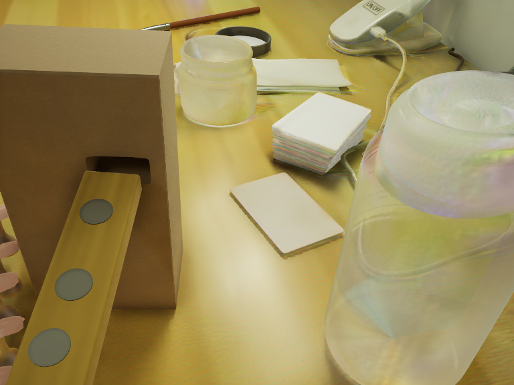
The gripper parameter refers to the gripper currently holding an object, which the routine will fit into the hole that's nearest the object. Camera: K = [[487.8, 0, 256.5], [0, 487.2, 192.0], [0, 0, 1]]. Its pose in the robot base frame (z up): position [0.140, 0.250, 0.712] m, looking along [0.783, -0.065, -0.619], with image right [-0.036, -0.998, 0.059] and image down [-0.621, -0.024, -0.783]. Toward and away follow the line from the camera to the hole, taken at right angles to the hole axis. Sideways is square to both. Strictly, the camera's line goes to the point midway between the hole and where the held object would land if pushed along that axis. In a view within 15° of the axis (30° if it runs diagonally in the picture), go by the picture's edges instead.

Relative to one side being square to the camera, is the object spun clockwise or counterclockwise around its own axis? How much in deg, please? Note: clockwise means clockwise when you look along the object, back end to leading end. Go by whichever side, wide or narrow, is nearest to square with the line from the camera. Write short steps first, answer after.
Across its leading end, its midline runs from [86, 177] to [141, 181]
Square to the camera, that would run from [86, 171] to [140, 187]
So it's rolled about 19° counterclockwise
=> 19° counterclockwise
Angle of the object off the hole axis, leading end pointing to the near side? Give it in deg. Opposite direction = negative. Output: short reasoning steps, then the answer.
Leading end at [114, 179]
50 mm back along its center line: [70, 319]
If it were straight, that would be at [75, 300]
The difference has a component of 22.4 px to the far side
At about 2.43 px/mm, that's 22.4 / 2.43 = 9.2 mm
Its back end leans asin(9.2 / 50) = 11° that way, so its leading end points to the near side
=> 11
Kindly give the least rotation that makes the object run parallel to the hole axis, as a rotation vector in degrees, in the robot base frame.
[0, 10, 3]
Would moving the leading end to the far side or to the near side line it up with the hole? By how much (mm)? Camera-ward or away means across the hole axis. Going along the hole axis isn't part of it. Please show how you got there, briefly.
Leading end at [114, 179], hole at [118, 170]
Gap along the axis ≈ 5.9 mm
Pushed straight in, it lands at [117, 169]
Its miss has a component of 0.6 px to the near side
Scale that way ≈ 2.33 px/mm
Offset = 0.6 / 2.33 = 0.3 mm
=> 0.3 mm to the far side
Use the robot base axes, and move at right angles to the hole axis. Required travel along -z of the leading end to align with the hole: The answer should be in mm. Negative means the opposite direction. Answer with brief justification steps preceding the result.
Move right ≈ 0.6 mm, along [0.00, -0.94, -0.35]
Move to the far side ≈ 0.3 mm, along [0.00, 0.35, -0.94]
z: 0.6 × -0.35 + 0.3 × -0.94 = -0.5 mm
=> 0.5
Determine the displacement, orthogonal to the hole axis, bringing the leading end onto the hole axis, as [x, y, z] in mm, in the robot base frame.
[0.0, -0.4, -0.4]
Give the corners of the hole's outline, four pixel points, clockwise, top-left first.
[84, 155], [148, 157], [151, 183], [89, 182]
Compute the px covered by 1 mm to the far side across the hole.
2.3
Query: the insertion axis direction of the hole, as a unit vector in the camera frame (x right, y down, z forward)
[-0.04, -0.62, 0.78]
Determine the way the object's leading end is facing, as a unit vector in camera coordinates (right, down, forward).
[0.03, -0.75, 0.66]
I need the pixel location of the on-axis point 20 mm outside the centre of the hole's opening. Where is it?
[106, 208]
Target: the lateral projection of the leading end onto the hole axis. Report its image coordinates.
[115, 180]
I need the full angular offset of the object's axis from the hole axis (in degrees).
11
